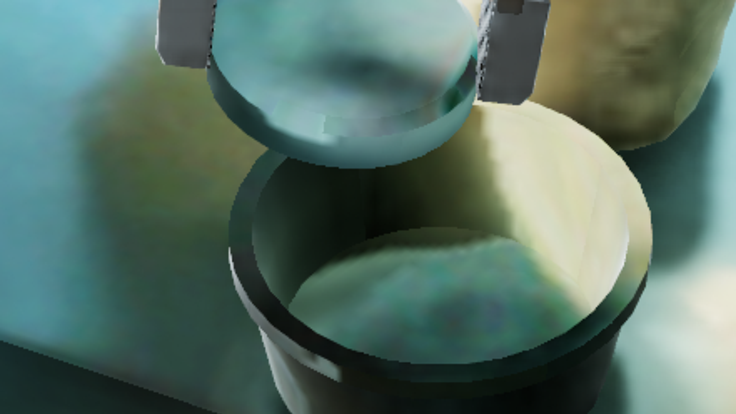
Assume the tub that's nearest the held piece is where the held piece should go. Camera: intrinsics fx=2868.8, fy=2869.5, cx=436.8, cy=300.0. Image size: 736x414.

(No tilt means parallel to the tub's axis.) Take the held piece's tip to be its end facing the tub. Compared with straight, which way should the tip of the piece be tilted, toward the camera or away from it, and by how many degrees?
Toward the camera, 3°

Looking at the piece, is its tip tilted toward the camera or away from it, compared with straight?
away

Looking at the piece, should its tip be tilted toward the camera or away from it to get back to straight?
toward

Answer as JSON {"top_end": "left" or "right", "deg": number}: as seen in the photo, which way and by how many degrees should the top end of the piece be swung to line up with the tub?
{"top_end": "left", "deg": 7}

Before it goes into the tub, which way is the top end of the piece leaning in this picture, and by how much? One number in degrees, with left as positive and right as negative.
-7°

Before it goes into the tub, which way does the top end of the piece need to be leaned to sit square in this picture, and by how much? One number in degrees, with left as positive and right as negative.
7°

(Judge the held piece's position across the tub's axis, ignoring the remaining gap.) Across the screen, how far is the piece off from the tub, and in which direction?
16 mm to the left

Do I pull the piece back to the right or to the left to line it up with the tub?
right

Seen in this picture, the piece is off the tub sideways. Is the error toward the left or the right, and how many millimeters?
Toward the left, 16 mm

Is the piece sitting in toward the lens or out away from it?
out

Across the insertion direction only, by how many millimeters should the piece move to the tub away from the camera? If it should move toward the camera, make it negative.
-1 mm
